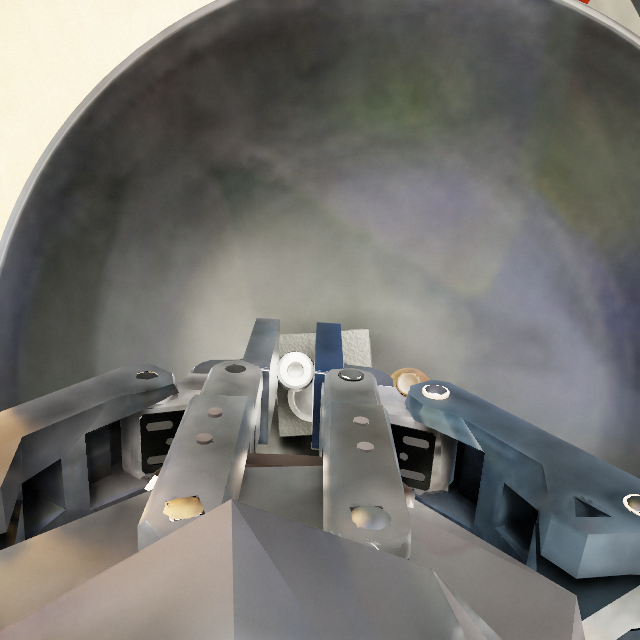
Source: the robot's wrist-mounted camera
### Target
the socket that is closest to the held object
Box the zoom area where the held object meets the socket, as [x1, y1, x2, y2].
[240, 300, 380, 440]
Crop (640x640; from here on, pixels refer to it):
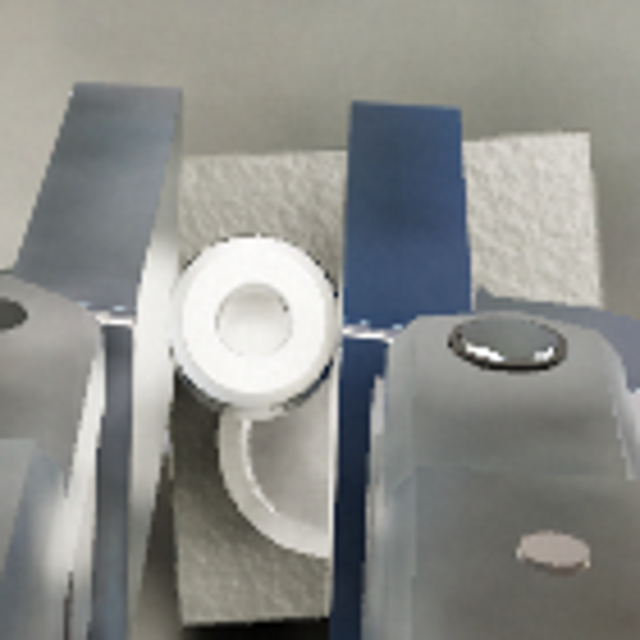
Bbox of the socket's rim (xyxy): [240, 348, 425, 534]
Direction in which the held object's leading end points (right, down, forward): [-0.04, 0.17, 0.99]
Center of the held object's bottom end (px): (253, 335)
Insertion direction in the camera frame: [0.04, 0.16, 0.99]
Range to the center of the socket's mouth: 20.0 cm
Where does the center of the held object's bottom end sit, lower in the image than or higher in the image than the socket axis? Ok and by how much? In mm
6 mm higher
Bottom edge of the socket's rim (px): (332, 534)
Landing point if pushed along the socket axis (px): (262, 344)
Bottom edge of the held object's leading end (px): (253, 420)
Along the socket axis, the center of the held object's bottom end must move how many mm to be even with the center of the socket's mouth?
Can't tell exactly from nearly end-on: roughly 0 to 20 mm. A look from the side would settle it.
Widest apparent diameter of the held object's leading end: 171 px
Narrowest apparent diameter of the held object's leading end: 168 px
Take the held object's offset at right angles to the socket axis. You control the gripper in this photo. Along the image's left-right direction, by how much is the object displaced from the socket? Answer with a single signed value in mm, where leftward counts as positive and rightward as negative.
+5 mm
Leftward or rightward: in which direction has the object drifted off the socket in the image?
Leftward
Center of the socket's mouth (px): (332, 440)
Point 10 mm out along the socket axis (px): (325, 433)
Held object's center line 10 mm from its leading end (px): (253, 321)
